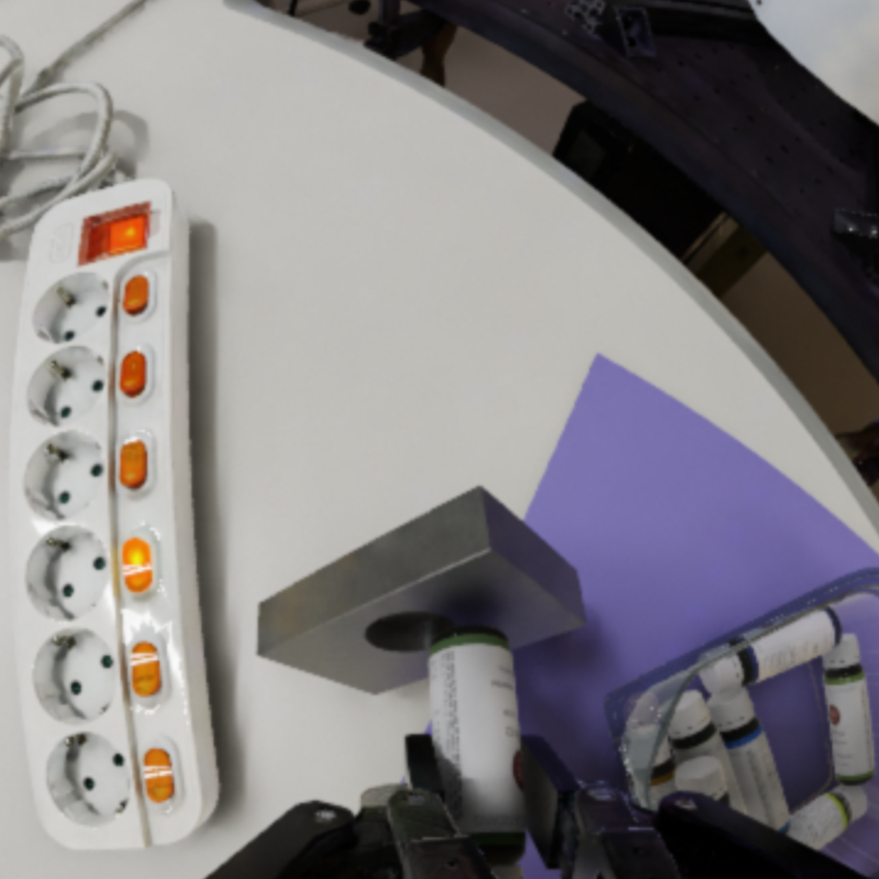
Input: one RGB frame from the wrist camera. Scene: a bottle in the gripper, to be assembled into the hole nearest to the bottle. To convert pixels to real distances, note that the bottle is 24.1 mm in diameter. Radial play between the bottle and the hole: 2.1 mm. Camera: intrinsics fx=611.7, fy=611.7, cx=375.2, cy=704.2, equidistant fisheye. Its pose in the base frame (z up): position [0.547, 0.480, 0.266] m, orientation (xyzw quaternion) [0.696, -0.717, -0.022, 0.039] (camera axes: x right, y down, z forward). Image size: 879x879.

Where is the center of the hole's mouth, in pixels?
(411, 633)
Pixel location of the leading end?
(468, 638)
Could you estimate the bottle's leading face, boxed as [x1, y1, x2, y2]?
[429, 621, 507, 653]
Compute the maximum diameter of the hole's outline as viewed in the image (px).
94
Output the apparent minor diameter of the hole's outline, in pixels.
40
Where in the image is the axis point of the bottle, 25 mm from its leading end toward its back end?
(474, 721)
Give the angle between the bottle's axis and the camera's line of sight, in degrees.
66
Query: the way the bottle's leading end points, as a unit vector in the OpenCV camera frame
[-0.02, -0.95, 0.31]
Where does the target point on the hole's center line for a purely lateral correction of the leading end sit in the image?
(412, 649)
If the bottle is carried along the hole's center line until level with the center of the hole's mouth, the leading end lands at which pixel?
(467, 622)
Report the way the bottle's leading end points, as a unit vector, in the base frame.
[0.92, -0.02, -0.39]
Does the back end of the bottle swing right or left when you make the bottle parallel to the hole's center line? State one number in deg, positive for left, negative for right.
-1
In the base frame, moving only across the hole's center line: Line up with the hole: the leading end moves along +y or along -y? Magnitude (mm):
15.9 mm +y
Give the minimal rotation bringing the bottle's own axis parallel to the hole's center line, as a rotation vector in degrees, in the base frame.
[0, 1, 1]
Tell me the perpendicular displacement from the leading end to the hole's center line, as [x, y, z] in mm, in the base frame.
[-2.6, 15.9, -6.1]
